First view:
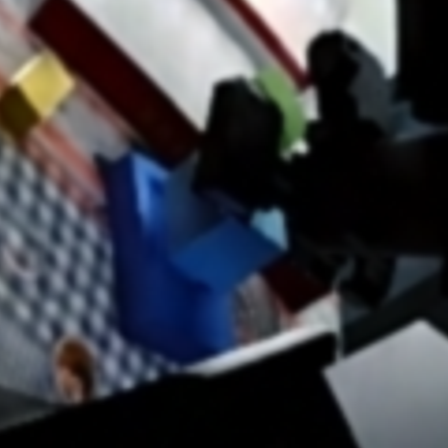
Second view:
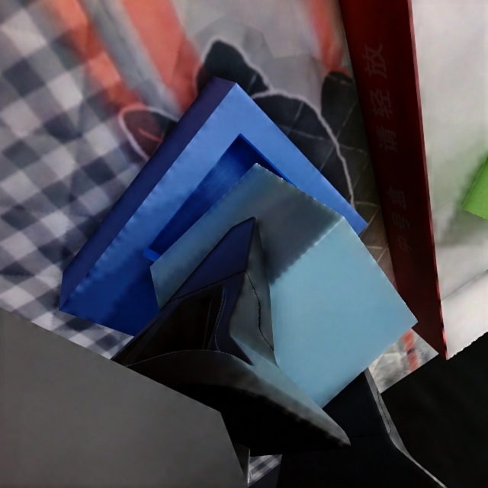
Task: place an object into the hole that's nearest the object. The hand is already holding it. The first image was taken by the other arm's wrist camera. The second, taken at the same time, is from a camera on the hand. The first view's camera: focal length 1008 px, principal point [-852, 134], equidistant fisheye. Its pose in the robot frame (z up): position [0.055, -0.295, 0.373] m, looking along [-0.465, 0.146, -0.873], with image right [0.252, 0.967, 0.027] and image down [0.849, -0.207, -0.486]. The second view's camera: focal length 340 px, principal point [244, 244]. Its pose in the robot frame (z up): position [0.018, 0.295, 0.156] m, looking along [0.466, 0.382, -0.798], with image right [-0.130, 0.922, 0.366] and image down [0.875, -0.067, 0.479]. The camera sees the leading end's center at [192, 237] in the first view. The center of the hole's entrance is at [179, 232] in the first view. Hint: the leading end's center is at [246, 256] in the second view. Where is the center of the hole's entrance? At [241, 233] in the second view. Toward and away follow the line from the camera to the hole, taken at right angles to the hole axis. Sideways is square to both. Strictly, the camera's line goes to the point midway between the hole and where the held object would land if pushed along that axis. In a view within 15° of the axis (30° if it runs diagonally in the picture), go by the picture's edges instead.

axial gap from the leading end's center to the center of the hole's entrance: 7.7 mm

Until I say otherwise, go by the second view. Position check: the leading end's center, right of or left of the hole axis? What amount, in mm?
left, 4.8 mm
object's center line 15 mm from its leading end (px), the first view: [208, 225]
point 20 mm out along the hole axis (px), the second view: [259, 255]

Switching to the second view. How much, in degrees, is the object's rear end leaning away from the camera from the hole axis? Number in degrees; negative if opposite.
-4

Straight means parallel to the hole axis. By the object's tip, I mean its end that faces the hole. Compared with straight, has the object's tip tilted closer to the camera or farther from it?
Farther from the camera.

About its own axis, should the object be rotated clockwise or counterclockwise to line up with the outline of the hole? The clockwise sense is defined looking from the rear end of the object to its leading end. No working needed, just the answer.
counterclockwise

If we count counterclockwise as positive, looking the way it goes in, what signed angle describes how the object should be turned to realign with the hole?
7°
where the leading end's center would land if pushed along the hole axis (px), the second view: [240, 248]

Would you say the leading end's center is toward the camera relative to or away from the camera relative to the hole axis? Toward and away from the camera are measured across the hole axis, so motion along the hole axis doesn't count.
away

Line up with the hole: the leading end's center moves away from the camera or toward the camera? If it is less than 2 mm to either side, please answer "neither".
toward
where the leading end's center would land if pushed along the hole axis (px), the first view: [184, 242]
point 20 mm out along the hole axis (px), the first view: [201, 217]
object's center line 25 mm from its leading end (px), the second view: [268, 285]
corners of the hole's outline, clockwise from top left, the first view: [145, 171], [197, 203], [210, 292], [158, 263]

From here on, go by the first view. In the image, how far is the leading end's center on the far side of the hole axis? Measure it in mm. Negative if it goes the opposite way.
0.5

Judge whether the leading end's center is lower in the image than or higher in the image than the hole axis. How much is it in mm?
lower, 7.7 mm

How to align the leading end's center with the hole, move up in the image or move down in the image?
up
